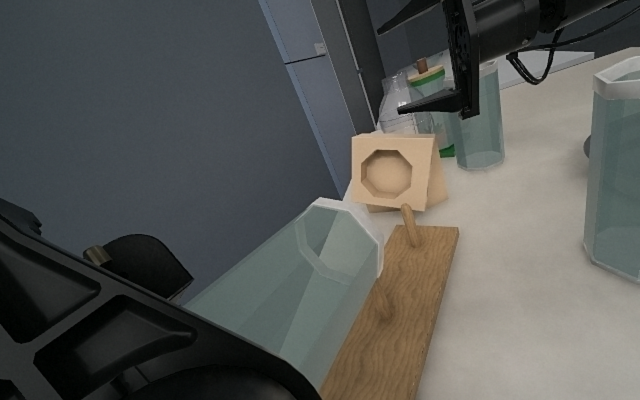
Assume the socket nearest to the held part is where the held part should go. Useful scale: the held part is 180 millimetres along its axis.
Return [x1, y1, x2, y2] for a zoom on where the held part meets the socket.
[190, 100, 470, 380]
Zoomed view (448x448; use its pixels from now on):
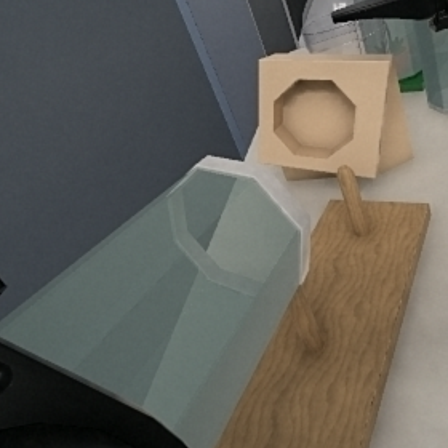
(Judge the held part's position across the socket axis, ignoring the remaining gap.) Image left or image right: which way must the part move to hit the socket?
Image left
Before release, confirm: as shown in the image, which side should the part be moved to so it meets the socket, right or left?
Left
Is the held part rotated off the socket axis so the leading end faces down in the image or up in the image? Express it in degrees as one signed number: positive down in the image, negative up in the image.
-6
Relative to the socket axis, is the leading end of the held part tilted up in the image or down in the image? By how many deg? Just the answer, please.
Up, 6°
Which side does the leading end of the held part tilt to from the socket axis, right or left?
Right
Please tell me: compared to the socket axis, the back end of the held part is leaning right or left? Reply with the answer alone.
Left
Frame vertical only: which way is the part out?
Toward the bottom
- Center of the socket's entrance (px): [312, 119]
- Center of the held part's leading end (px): [239, 224]
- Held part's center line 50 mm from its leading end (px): [188, 284]
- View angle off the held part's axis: 45°
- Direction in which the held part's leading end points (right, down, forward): [0.52, -0.41, 0.75]
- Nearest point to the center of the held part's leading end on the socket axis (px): [229, 214]
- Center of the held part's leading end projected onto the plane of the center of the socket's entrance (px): [318, 125]
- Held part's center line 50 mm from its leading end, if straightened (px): [196, 278]
